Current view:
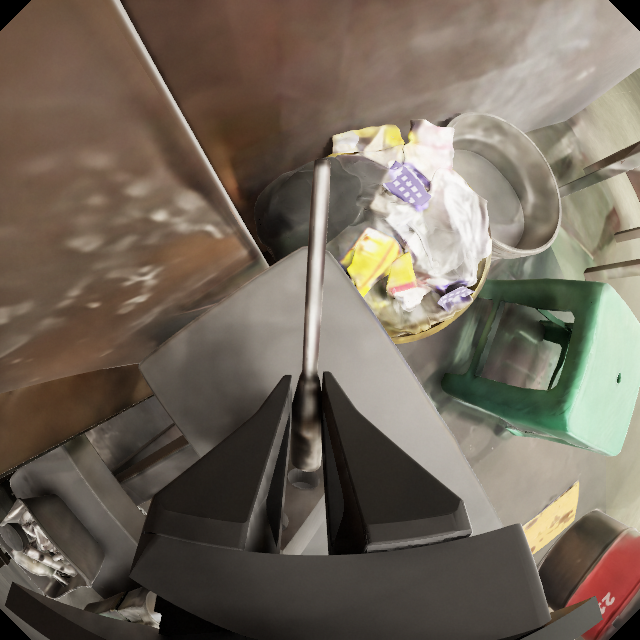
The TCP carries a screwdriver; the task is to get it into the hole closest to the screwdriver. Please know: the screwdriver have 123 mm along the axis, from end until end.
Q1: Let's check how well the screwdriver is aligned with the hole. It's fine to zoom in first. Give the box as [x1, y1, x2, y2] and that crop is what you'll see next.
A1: [210, 360, 400, 550]
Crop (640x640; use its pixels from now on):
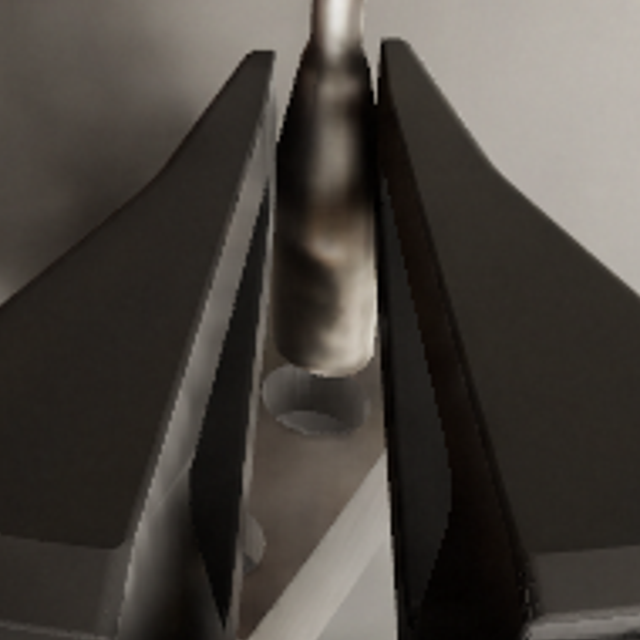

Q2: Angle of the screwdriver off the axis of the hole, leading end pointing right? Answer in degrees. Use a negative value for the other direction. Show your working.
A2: Leading end at [320, 342]
50 mm back along its center line: [338, 38]
If it were straight, that would be at [338, 25]
The difference has a component of 1.0 px right
At about 9.02 px/mm, that's 1.0 / 9.02 = 0.1 mm
Its back end leans asin(0.1 / 50) = 0° that way
So: 0

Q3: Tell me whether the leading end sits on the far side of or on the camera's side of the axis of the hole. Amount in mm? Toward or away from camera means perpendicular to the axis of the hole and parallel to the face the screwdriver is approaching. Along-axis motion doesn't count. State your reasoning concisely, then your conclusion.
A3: Leading end at [320, 342], hole at [315, 398]
Gap along the axis ≈ 6.6 mm
Pushed straight in, it lands at [319, 373]
Its miss has a component of 24.9 px away from the camera
Scale that way ≈ 5.09 px/mm
Offset = 24.9 / 5.09 = 4.9 mm
So: Far side, 4.9 mm

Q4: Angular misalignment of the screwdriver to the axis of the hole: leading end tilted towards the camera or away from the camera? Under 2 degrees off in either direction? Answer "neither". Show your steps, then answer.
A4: If it were straight, the screwdriver would be seen about 45° from end-on
It's seen about 41° from end-on
Its back end leans 45 - 41 = 4° towards the camera, so its leading end points away from the camera
So: Away

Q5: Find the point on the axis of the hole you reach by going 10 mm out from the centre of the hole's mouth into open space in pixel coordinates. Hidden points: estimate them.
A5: [317, 350]
